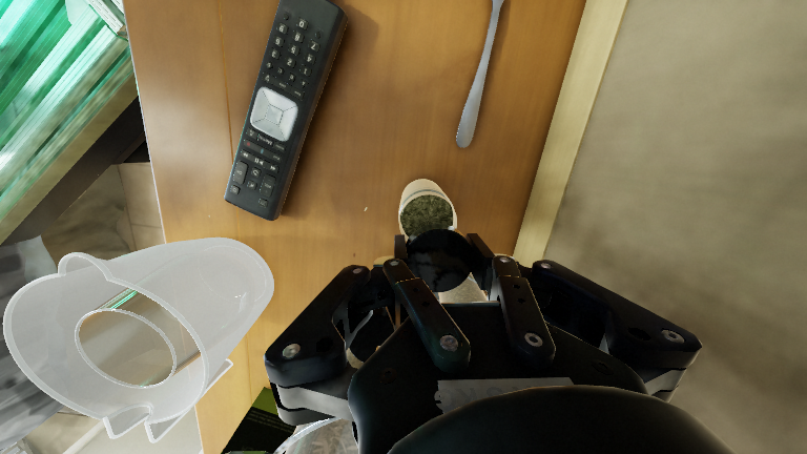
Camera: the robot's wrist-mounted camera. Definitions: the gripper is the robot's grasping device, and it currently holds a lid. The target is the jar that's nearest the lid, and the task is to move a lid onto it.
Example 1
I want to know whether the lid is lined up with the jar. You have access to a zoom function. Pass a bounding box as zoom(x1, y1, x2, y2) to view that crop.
zoom(330, 130, 520, 320)
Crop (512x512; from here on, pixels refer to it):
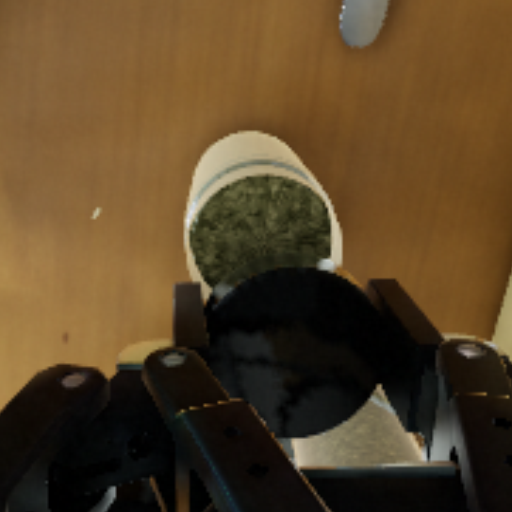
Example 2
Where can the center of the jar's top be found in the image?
(262, 244)
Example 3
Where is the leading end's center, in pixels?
(285, 336)
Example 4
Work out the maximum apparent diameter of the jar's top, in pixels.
141 px
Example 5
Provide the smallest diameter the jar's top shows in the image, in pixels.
133 px
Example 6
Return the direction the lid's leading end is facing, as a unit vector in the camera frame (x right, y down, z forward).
[-0.02, -0.30, 0.95]
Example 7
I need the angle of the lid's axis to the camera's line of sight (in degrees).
26°
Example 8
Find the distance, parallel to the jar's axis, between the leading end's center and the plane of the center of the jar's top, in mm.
Can't tell exactly at this size: probably 3 to 22 mm. A closer look would settle it.
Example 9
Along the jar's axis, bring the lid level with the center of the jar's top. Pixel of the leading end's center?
(281, 318)
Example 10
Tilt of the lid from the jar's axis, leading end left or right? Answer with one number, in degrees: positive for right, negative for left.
-3
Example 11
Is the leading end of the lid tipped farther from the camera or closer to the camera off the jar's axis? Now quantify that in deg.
Closer, 1°
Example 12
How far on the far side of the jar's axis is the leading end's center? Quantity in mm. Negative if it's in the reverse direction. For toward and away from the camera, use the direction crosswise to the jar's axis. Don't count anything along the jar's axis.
21.6
